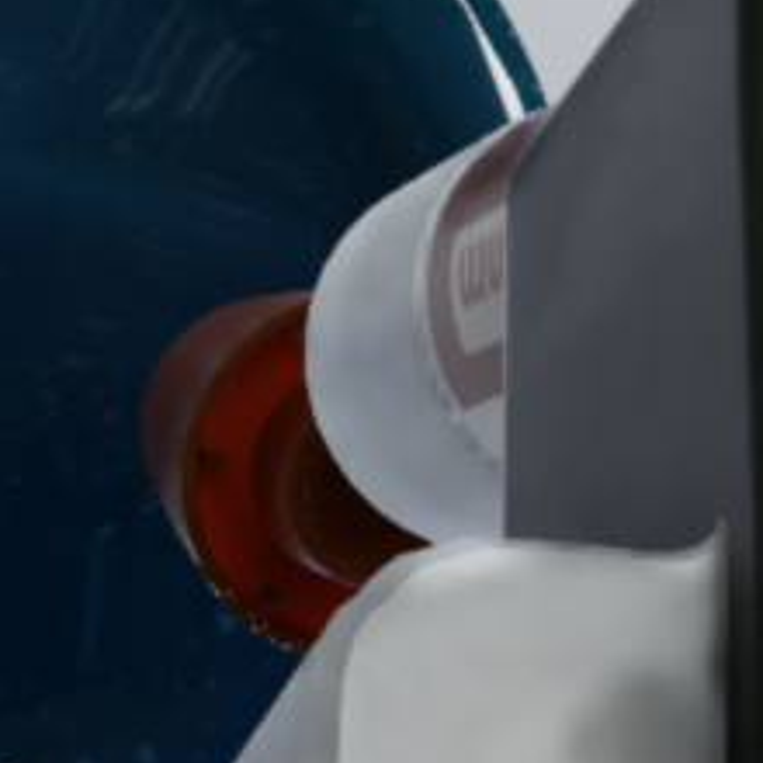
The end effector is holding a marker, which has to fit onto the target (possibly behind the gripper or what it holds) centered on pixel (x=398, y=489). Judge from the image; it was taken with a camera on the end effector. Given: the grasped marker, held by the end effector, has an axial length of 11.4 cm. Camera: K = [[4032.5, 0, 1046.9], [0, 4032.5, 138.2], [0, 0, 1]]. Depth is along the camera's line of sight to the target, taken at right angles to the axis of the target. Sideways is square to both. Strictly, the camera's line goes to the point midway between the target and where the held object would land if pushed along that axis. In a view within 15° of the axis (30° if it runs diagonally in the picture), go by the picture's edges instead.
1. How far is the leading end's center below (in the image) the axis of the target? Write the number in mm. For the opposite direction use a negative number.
-7.3
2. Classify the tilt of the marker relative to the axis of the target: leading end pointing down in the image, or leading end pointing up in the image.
Down
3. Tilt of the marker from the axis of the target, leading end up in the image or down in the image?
Down
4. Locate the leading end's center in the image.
(491, 361)
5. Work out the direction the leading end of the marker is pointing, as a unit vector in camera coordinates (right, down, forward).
[-0.45, 0.20, 0.87]
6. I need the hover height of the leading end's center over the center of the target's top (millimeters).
10.8 mm
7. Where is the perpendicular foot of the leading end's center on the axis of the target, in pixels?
(457, 517)
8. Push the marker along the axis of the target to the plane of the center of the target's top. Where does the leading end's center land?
(430, 340)
